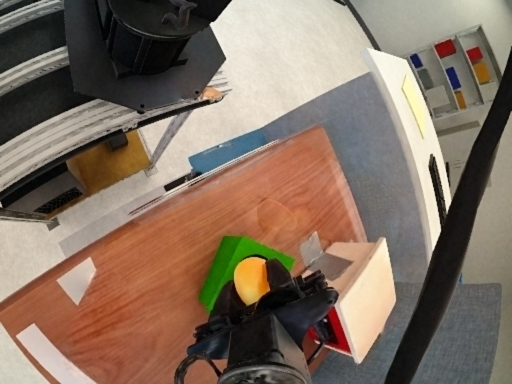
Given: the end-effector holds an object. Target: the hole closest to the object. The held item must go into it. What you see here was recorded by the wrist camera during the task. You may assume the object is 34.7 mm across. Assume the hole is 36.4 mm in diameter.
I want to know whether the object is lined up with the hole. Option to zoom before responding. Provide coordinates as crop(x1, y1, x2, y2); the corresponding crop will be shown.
crop(200, 210, 300, 310)
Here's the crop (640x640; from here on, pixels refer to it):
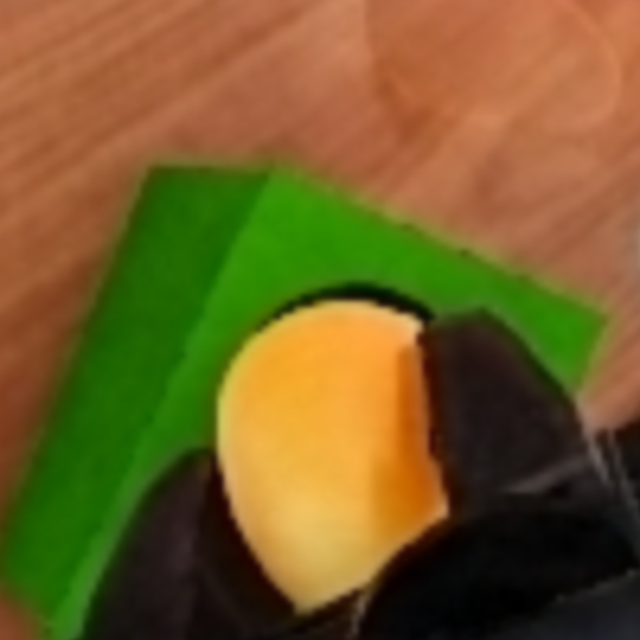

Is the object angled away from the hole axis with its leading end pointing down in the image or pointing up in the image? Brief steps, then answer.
Leading end at (346,416)
30 mm back along its center line: (345,520)
If it were straight, that would be at (352,441)
The difference has a component of 80.9 px down in the image
At about 8.24 px/mm, that's 80.9 / 8.24 = 9.8 mm
Its tail end leans asin(9.8 / 30) = 19° that way, so its leading end points up in the image
Final answer: Up

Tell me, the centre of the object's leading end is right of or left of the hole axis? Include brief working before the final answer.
Leading end at (346,416), hole at (356,407)
Gap along the axis ≈ 11.1 mm
Pushed straight in, it lands at (344,409)
Its miss has a component of 12.7 px left
Scale that way ≈ 6.94 px/mm
Offset = 12.7 / 6.94 = 1.8 mm
Final answer: Left
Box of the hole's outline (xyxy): [230, 283, 482, 528]
